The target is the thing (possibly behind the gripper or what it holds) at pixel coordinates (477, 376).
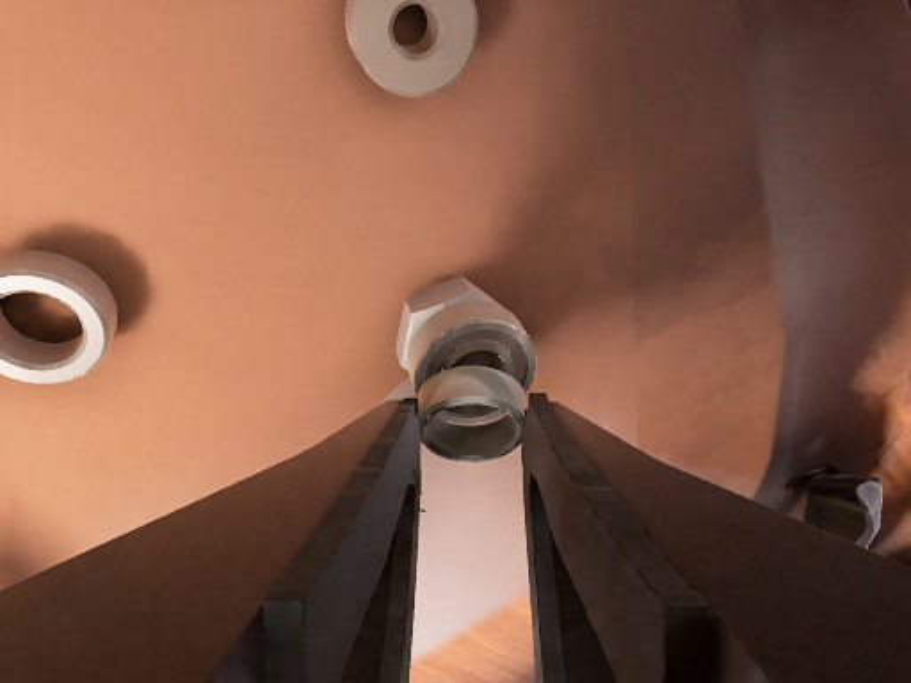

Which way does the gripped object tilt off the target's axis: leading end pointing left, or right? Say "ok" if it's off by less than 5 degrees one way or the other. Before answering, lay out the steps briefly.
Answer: Leading end at [471, 398]
10 mm back along its center line: [471, 449]
If it were straight, that would be at [486, 438]
The difference has a component of 18.5 px left
At about 6.57 px/mm, that's 18.5 / 6.57 = 2.8 mm
Its tail end leans asin(2.8 / 10) = 16° that way, so its leading end points right
Answer: right
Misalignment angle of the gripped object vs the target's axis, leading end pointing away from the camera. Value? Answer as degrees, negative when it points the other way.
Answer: -10
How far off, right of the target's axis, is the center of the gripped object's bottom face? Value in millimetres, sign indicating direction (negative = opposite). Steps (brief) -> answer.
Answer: Leading end at [471, 398], target at [477, 376]
Gap along the axis ≈ 4.2 mm
Pushed straight on, it lands at [465, 383]
Its miss has a component of 14.0 px left
Scale that way ≈ 5.93 px/mm
Offset = 14.0 / 5.93 = 2.4 mm
Answer: -2.4
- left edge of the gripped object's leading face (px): [419, 407]
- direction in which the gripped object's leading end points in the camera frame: [0.00, -0.73, 0.68]
